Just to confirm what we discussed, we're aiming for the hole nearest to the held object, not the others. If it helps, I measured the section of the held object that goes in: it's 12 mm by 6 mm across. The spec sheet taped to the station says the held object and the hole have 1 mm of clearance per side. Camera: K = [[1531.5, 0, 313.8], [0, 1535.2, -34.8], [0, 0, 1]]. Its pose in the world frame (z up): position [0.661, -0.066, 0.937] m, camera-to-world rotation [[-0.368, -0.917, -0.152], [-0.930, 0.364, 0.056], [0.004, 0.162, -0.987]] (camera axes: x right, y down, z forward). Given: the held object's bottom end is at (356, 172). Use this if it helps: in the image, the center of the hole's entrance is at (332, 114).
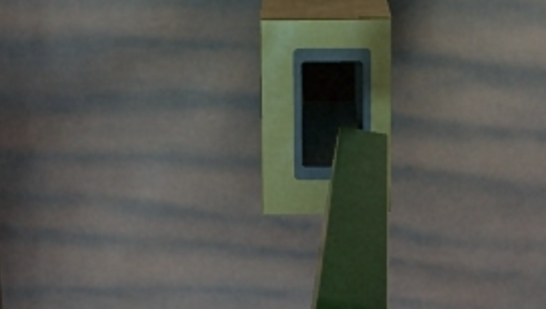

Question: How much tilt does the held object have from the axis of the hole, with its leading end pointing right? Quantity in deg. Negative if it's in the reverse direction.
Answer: 3

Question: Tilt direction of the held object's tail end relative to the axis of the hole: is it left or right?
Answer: Left

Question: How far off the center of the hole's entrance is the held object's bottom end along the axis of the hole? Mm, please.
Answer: Hard to tell when looking along the axis: about 2 to 23 mm. A side view would help.

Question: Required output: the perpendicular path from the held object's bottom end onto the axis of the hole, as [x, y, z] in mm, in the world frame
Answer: [4.5, 1.1, 0.0]

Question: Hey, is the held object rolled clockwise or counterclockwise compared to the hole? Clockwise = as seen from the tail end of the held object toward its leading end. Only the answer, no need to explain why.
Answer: Clockwise

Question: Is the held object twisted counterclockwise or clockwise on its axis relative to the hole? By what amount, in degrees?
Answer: Clockwise, 10°

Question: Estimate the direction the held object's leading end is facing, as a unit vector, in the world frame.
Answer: [-0.04, -0.04, -1.00]

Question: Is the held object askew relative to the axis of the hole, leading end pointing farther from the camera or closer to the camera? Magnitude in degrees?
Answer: Farther, 1°

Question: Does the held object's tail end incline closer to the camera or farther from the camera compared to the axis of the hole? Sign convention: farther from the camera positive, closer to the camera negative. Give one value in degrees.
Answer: -1

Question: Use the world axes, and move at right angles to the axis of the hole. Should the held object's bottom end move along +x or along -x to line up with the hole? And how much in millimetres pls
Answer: +x, 4 mm

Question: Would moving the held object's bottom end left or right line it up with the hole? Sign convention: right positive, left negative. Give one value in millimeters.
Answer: -2

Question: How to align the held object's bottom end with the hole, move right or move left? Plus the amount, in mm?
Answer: Left, 2 mm

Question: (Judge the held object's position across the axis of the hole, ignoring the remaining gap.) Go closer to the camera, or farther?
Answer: Closer.

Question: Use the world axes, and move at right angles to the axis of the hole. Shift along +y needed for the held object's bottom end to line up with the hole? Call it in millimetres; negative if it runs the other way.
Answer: 1

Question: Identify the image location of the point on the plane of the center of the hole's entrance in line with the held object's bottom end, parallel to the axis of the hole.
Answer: (353, 142)

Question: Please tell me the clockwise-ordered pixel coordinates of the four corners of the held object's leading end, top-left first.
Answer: (338, 128), (387, 137), (373, 216), (325, 207)

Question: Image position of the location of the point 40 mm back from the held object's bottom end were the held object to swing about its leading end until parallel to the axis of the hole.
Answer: (369, 296)
